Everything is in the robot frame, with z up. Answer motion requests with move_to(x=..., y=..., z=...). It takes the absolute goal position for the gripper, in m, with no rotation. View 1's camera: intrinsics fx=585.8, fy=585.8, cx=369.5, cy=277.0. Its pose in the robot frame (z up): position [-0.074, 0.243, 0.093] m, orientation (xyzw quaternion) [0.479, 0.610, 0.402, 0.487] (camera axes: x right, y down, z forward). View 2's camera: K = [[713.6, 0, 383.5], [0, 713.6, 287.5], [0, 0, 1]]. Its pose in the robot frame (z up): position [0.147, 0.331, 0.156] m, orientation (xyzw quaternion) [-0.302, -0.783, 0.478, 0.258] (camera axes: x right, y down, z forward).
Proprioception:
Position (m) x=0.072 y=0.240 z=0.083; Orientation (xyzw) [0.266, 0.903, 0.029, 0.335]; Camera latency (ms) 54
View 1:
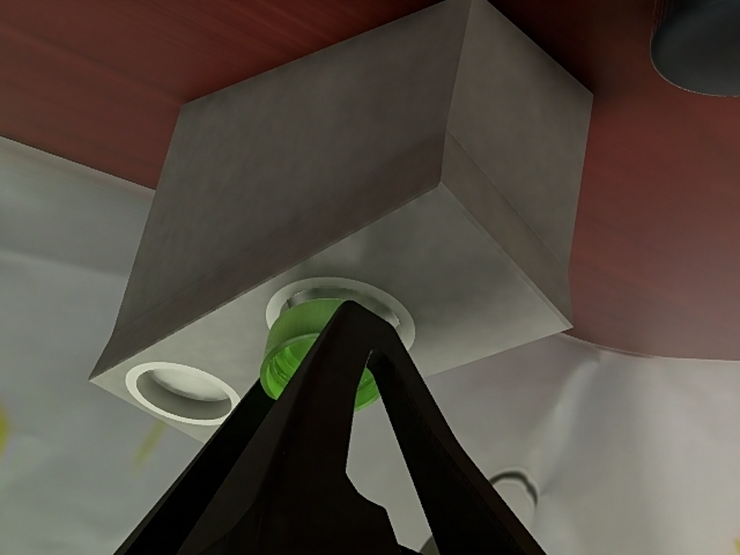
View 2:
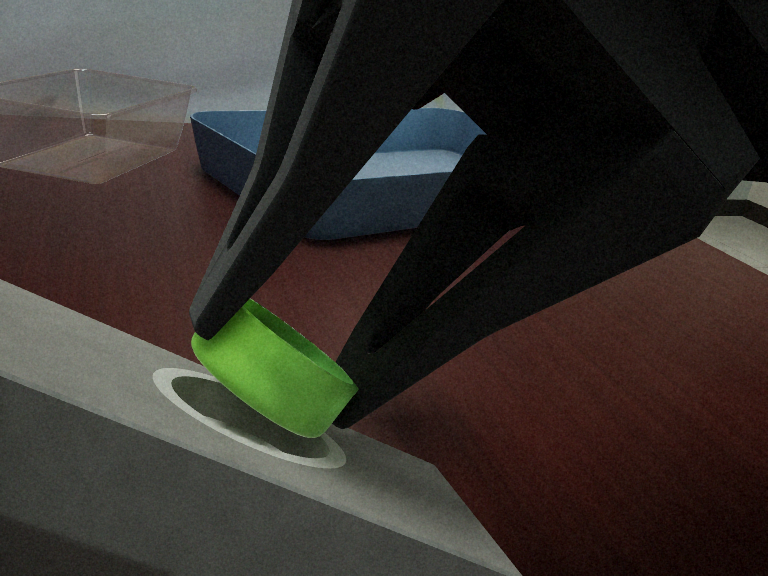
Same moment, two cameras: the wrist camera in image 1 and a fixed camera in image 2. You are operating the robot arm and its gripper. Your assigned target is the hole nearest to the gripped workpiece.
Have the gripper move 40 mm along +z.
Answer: move_to(x=0.072, y=0.240, z=0.123)

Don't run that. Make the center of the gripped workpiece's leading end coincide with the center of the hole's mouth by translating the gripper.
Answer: move_to(x=0.074, y=0.242, z=0.079)
